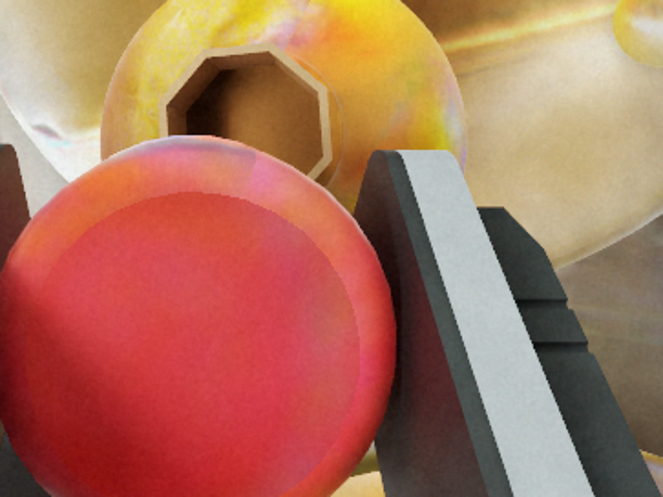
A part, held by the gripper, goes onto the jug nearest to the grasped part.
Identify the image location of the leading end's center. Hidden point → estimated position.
(190,290)
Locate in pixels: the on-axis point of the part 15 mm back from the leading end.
(193,331)
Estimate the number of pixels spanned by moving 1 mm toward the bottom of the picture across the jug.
6.1
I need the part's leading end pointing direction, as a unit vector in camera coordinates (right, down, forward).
[-0.03, -0.06, 1.00]
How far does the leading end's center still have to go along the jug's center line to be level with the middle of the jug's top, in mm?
Hard to tell when looking along the axis: probably 32 to 44 mm. A side view would settle it.
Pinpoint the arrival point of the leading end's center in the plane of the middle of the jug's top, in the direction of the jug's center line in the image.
(234,251)
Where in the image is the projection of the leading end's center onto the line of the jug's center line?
(204,117)
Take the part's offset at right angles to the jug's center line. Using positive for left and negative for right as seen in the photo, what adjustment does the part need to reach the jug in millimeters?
-1.5 mm
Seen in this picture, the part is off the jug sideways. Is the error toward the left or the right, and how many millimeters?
Toward the left, 1.5 mm
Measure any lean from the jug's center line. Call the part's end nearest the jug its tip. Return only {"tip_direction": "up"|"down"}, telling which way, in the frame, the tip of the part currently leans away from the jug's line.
{"tip_direction": "up"}
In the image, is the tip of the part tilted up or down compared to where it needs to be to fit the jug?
up
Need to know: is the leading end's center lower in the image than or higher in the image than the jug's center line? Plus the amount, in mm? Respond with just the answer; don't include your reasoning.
19.8 mm lower
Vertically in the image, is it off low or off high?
Low
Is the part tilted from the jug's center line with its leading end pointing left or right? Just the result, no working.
Left
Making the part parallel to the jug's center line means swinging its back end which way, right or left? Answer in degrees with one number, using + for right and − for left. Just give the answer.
-12
